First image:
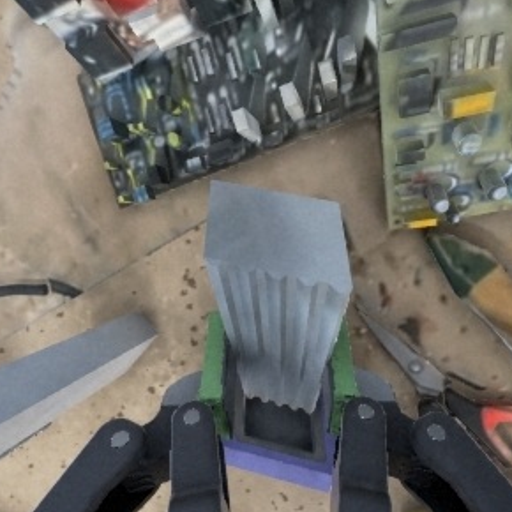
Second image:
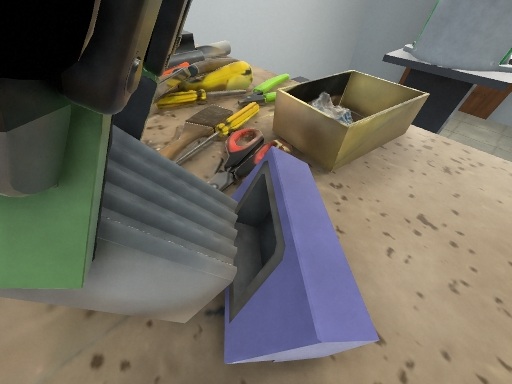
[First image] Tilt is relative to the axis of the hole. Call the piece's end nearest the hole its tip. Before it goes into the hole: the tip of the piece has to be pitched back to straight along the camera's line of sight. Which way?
Toward the lens

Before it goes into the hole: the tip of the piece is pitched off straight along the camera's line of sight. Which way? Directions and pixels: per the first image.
Away from the lens

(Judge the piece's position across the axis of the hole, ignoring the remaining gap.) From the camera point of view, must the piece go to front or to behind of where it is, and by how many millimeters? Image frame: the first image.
To front, 15.9 mm
